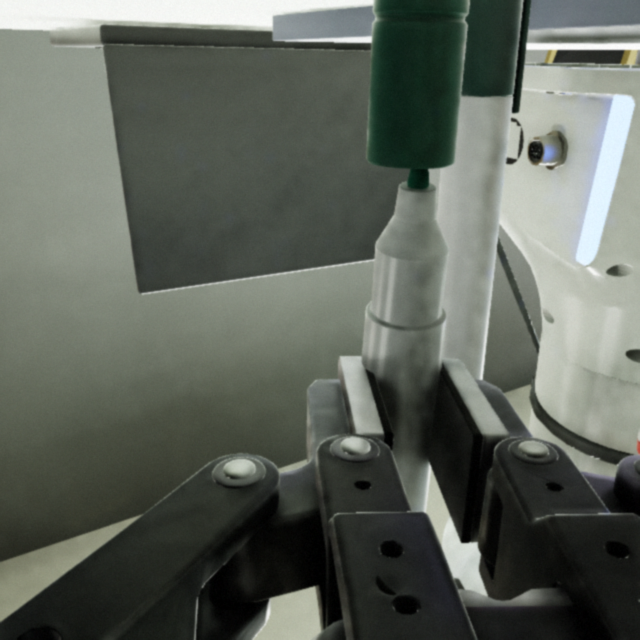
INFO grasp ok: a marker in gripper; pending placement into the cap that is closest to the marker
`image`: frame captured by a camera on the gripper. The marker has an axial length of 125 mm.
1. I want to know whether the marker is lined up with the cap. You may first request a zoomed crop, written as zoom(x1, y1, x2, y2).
zoom(330, 140, 530, 340)
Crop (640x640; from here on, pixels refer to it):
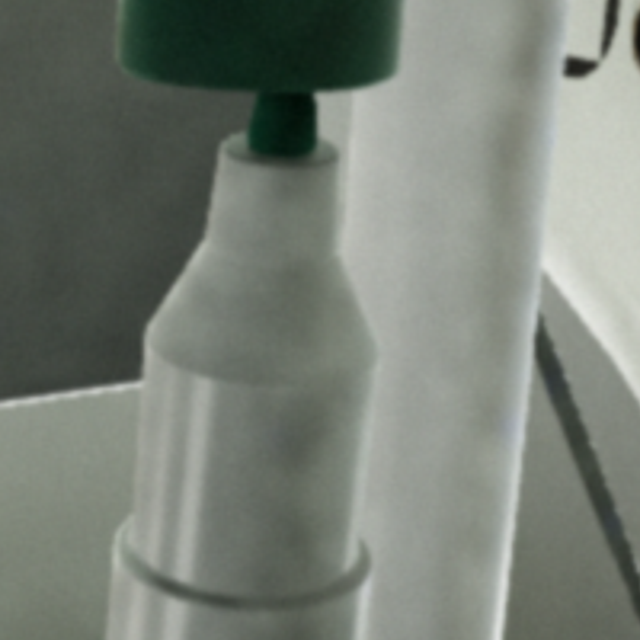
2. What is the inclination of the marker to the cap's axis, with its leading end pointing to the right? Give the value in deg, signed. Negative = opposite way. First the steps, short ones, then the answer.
Leading end at (287, 78)
30 mm back along its center line: (246, 546)
If it were straight, that would be at (260, 570)
The difference has a component of 15.6 px to the left
At about 16.11 px/mm, that's 15.6 / 16.11 = 1.0 mm
Its rear end leans asin(1.0 / 30) = 2° that way, so its leading end points to the right
Answer: 2
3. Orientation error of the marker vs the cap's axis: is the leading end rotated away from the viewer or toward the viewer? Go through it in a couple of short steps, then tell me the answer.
Leading end at (287, 78)
30 mm back along its center line: (246, 546)
If it were straight, that would be at (260, 570)
The difference has a component of 20.0 px away from the viewer
At about 5.48 px/mm, that's 20.0 / 5.48 = 3.6 mm
Its rear end leans asin(3.6 / 30) = 7° that way, so its leading end points toward the viewer
Answer: Toward
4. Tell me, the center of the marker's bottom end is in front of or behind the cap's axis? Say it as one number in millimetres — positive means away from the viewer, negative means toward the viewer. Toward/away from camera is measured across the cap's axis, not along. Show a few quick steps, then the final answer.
Leading end at (287, 78), cap at (256, 70)
Gap along the axis ≈ 0.5 mm
Pushed straight in, it lands at (288, 70)
Its miss has a component of 0.8 px away from the viewer
Scale that way ≈ 2.52 px/mm
Offset = 0.8 / 2.52 = 0.3 mm
Answer: 0.3
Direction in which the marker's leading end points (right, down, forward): [0.02, -0.88, -0.47]
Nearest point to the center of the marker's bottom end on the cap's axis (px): (255, 78)
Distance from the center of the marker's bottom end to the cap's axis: 1.8 mm
